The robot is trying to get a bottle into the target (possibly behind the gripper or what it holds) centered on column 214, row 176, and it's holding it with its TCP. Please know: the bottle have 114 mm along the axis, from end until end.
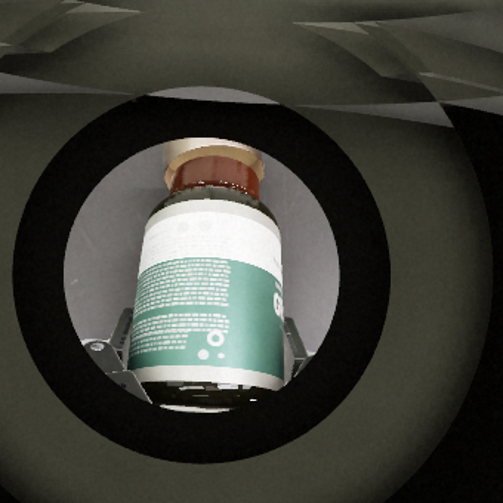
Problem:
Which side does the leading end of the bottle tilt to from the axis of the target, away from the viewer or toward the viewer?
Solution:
away
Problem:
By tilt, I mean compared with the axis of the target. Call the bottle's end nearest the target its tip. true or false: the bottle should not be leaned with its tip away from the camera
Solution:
true
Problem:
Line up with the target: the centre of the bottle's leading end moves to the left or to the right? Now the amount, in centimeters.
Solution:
0.00 cm
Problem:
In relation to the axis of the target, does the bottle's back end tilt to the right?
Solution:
no
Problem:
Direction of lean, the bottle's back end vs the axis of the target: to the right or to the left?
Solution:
left
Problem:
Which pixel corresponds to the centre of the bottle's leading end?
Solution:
(215, 185)
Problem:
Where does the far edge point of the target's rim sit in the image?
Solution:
(216, 202)
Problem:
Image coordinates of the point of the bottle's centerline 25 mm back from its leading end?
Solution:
(212, 226)
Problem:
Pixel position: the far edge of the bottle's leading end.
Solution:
(217, 210)
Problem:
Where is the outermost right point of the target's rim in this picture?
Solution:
(263, 172)
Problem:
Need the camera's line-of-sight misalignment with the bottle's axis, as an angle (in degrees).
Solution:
52°
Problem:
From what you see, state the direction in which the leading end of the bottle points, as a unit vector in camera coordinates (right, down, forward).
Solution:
[0.03, -0.83, 0.56]
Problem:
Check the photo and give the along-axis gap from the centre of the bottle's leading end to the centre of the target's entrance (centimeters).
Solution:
0.58 cm
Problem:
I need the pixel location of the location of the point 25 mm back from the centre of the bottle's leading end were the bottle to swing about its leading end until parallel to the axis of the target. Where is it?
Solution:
(218, 228)
